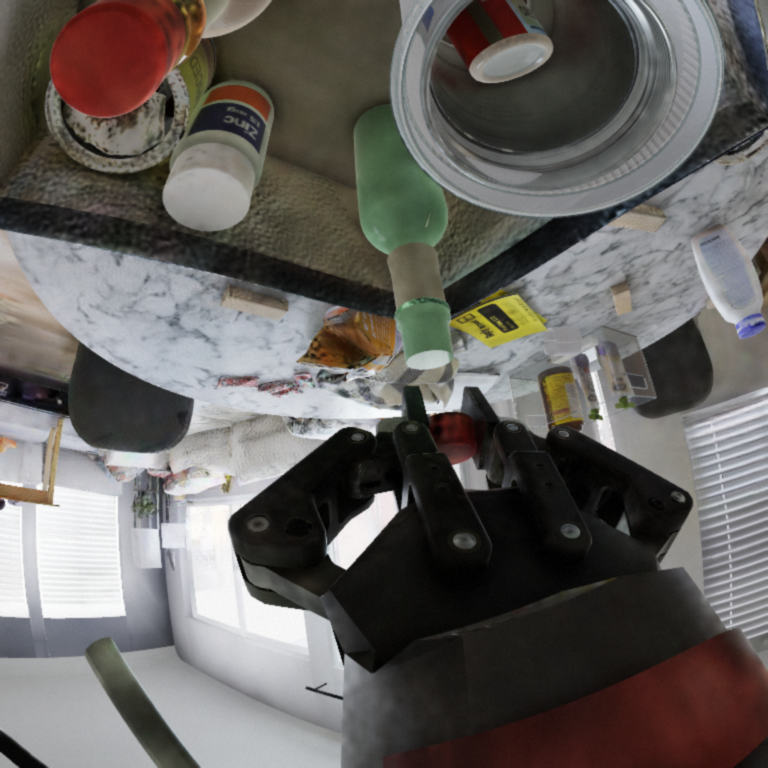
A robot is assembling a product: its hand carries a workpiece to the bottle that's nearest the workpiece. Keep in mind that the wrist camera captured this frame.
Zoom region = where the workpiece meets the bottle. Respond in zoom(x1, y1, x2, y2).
zoom(350, 320, 500, 470)
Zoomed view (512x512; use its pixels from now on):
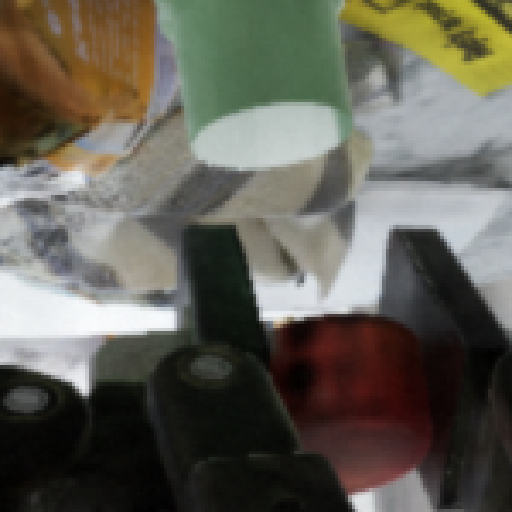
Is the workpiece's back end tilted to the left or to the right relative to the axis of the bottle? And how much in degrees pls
0 degrees
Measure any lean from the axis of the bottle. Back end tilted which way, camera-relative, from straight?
Toward the camera.
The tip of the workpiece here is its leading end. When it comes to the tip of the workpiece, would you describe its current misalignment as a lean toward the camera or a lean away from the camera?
Away
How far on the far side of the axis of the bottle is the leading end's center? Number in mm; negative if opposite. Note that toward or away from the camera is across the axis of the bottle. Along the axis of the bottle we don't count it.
-0.1
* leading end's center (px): (324, 363)
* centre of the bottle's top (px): (272, 138)
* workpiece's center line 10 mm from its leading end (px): (334, 436)
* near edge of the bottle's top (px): (266, 104)
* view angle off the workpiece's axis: 61 degrees
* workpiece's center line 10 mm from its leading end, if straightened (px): (335, 443)
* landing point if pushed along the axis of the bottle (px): (291, 135)
